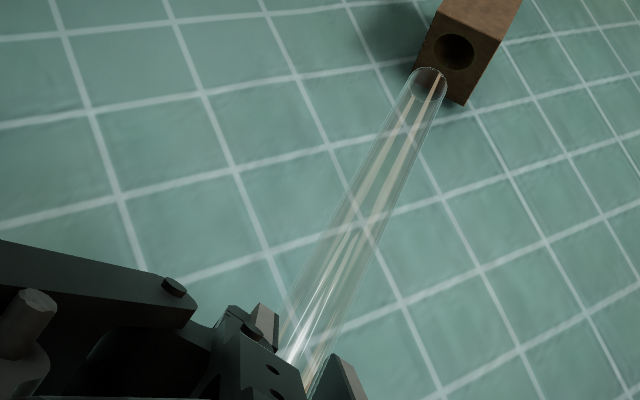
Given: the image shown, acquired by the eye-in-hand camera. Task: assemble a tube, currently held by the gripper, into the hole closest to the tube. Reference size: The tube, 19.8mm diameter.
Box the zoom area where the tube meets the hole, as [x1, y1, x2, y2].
[350, 0, 600, 250]
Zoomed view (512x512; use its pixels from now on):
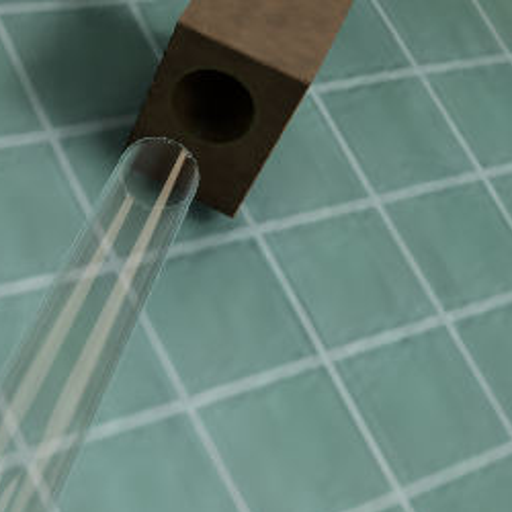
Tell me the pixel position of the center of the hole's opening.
[212, 107]
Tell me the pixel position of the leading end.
[158, 174]
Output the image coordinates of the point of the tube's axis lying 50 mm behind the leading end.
[103, 283]
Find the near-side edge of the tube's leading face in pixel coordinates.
[176, 141]
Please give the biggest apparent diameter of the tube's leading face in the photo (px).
82 px
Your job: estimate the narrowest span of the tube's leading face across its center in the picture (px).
73 px
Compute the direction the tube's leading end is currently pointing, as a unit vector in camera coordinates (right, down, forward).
[0.37, -0.61, 0.70]
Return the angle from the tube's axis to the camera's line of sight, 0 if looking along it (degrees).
30°
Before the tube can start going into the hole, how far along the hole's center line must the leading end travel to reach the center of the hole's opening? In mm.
14.4 mm
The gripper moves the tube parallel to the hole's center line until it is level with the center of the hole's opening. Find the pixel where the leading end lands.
[179, 139]
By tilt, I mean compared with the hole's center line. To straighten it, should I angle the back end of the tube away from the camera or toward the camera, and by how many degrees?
Away from the camera, 13 degrees
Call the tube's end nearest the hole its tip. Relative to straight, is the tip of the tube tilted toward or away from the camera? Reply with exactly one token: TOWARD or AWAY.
AWAY
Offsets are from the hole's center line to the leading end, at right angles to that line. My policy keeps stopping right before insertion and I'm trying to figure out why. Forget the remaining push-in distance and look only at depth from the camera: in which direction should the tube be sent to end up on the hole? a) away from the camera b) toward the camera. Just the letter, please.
b
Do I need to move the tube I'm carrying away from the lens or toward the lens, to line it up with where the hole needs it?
I need to move it toward the lens.
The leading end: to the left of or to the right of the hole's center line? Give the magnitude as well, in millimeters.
Left, 3.1 mm
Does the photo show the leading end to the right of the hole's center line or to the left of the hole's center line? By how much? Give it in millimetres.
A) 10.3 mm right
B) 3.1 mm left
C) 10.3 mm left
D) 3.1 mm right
B
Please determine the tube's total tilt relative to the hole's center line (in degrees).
13°
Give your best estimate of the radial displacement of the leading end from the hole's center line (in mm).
13.6 mm
